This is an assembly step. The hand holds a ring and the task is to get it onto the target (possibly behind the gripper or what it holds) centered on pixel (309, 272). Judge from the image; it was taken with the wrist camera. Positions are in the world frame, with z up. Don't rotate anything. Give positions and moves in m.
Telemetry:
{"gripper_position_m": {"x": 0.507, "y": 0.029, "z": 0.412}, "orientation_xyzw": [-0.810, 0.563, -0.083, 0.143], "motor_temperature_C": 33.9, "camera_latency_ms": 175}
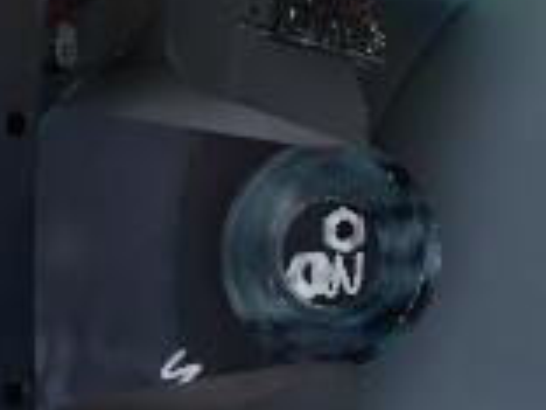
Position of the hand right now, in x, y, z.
{"x": 0.507, "y": 0.029, "z": 0.412}
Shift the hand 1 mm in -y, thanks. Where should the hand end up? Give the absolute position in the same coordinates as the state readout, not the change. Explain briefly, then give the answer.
Now at {"x": 0.507, "y": 0.029, "z": 0.412}
Move by {"x": 0.000, "y": -0.001, "z": 0.000}
x: 0.507 + 0.000 = 0.507
y: 0.029 - 0.001 = 0.028
z: 0.412 + 0.000 = 0.412
Final answer: {"x": 0.507, "y": 0.028, "z": 0.412}
